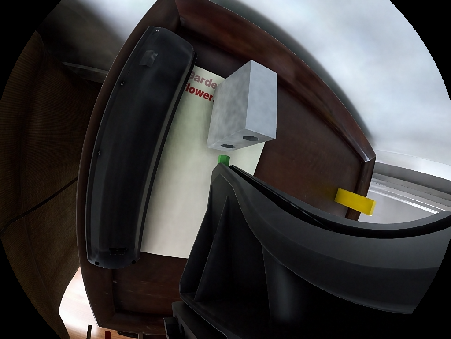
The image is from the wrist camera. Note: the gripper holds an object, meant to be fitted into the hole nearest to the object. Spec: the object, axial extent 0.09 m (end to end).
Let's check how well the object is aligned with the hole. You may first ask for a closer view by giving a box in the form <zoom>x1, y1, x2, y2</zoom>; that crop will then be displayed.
<zoom>190, 90, 290, 190</zoom>
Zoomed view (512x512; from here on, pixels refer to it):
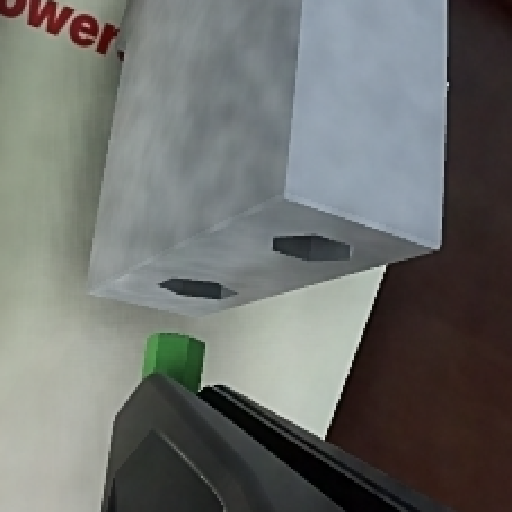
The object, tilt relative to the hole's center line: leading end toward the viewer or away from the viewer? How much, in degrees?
Away, 1°
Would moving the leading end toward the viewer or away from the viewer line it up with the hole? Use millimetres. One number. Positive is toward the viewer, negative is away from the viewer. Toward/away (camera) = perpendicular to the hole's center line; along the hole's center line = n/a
-3.6
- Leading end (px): (176, 338)
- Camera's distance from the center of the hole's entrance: 11.5 cm
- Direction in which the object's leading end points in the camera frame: [0.13, -0.98, 0.12]
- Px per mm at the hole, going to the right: 7.2
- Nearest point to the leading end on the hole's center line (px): (190, 344)
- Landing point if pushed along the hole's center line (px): (184, 281)
